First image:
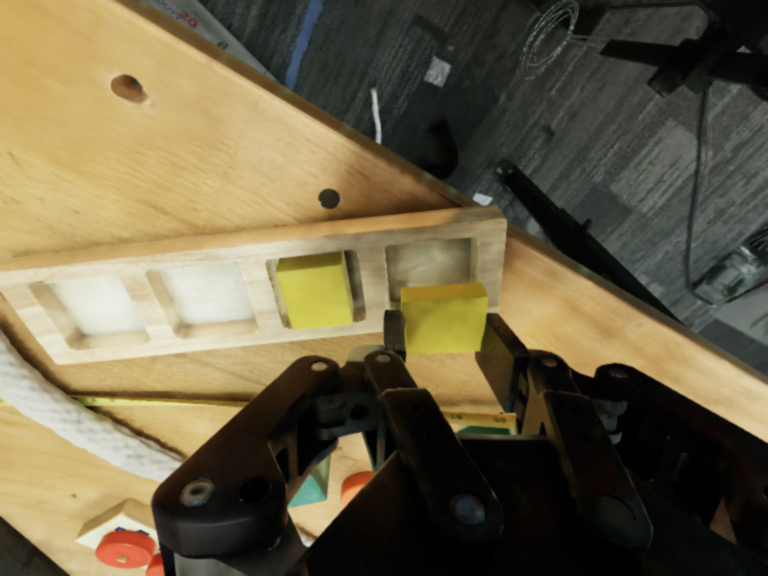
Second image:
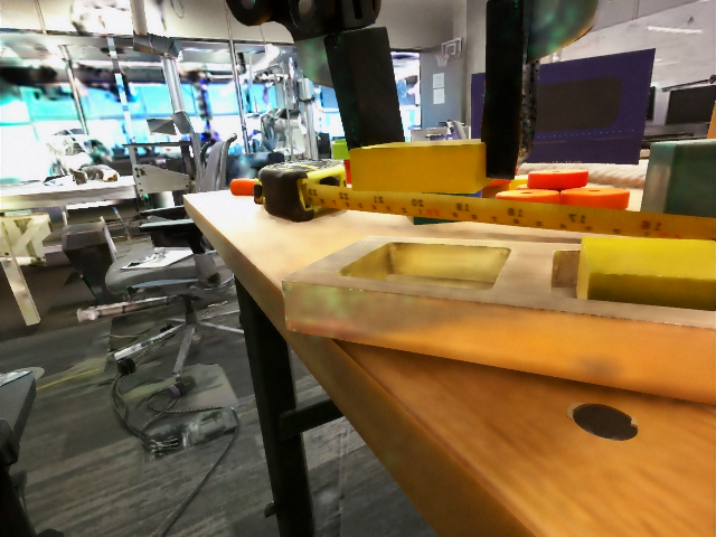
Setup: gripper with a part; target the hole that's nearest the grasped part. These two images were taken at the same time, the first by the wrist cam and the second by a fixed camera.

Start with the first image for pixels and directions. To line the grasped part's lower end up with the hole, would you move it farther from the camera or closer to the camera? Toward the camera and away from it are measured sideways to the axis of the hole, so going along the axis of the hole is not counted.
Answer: closer
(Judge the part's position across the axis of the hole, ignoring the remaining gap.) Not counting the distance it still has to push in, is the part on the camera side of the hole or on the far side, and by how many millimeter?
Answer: On the far side, 2.4 mm.
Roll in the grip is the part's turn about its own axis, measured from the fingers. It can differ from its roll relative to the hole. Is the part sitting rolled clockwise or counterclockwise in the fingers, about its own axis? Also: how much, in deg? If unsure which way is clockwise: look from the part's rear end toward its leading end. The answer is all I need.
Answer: counterclockwise, 7°
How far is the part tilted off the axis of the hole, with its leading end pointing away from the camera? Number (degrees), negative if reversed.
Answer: 2
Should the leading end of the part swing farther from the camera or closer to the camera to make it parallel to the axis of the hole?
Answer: closer
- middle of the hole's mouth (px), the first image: (431,279)
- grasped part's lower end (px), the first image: (440,312)
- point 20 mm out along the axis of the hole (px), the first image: (438,306)
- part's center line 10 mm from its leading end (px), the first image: (443,327)
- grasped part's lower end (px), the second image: (427,184)
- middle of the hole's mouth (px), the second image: (428,261)
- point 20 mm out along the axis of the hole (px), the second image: (426,187)
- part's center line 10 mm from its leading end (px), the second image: (427,145)
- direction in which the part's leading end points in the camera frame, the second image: [0.06, 0.94, 0.34]
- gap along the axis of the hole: 0.0206 m
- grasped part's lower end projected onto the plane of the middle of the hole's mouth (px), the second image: (428,258)
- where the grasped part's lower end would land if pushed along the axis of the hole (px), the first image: (433,283)
